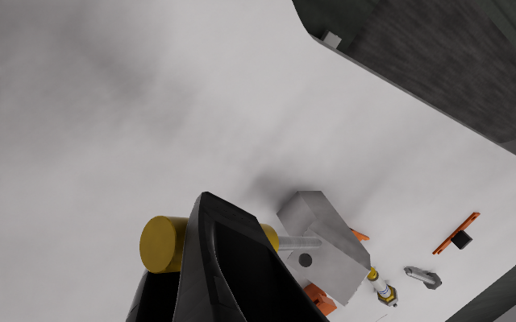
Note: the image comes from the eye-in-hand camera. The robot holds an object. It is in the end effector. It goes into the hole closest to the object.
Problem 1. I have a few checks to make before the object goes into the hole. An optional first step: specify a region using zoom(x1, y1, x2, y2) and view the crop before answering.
zoom(290, 200, 390, 300)
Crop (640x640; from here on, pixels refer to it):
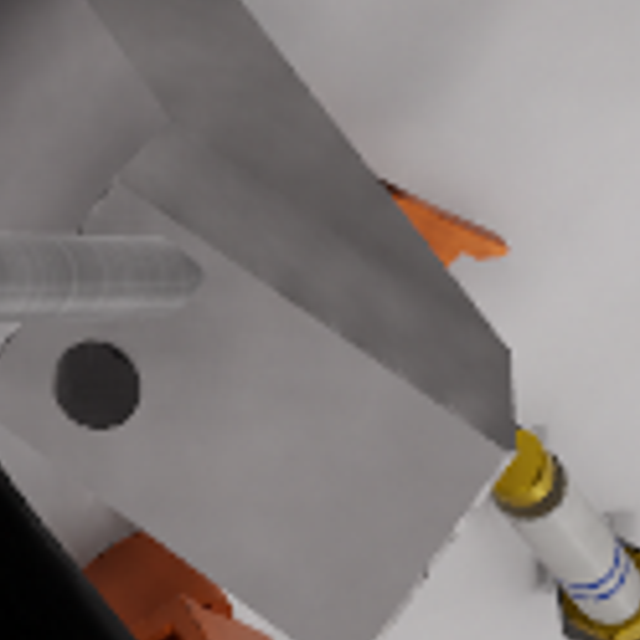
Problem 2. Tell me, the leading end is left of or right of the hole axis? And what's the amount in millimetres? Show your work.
Leading end at (189, 277), hole at (96, 385)
Gap along the axis ≈ 11.7 mm
Pushed straight in, it lands at (207, 247)
Its miss has a component of 111.8 px right
Scale that way ≈ 12.0 px/mm
Offset = 111.8 / 12.0 = 9.3 mm
=> 9.3 mm right
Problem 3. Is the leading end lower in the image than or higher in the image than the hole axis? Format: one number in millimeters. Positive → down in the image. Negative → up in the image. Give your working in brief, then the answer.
Leading end at (189, 277), hole at (96, 385)
Gap along the axis ≈ 11.7 mm
Pushed straight in, it lands at (207, 247)
Its miss has a component of 145.4 px up in the image
Scale that way ≈ 11.89 px/mm
Offset = 145.4 / 11.89 = 12.2 mm
=> -12.2
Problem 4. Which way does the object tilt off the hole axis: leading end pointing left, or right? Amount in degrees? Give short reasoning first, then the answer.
Leading end at (189, 277)
20 mm back along its center line: (68, 277)
If it were straight, that would be at (153, 337)
The difference has a component of 87.8 px left
At about 14.26 px/mm, that's 87.8 / 14.26 = 6.2 mm
Its tail end leans asin(6.2 / 20) = 18° that way, so its leading end points right
=> 18° right
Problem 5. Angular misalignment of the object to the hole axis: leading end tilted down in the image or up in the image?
Down
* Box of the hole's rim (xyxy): [52, 340, 140, 430]
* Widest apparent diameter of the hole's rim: 93 px
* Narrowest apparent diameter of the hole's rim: 85 px
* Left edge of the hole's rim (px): (51, 381)
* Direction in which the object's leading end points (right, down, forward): [0.57, 0.19, 0.80]
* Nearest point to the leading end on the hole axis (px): (71, 422)
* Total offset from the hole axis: 15.4 mm
